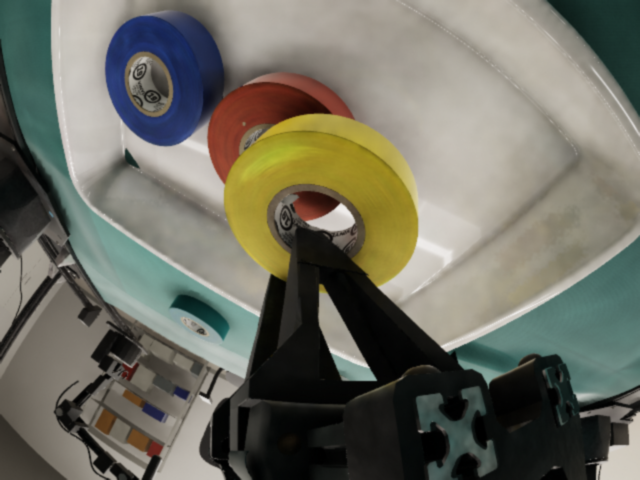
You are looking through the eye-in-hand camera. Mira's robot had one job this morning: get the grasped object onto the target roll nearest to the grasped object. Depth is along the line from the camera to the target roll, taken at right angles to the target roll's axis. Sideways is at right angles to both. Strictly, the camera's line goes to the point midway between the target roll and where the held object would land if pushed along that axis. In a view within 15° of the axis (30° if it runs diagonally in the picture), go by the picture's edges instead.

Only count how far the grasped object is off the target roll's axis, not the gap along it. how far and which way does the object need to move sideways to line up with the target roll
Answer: 29 mm left
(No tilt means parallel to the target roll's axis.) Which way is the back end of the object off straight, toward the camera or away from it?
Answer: Toward the camera, by 4°.
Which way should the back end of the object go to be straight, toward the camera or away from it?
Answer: Away from the camera, by 4°.
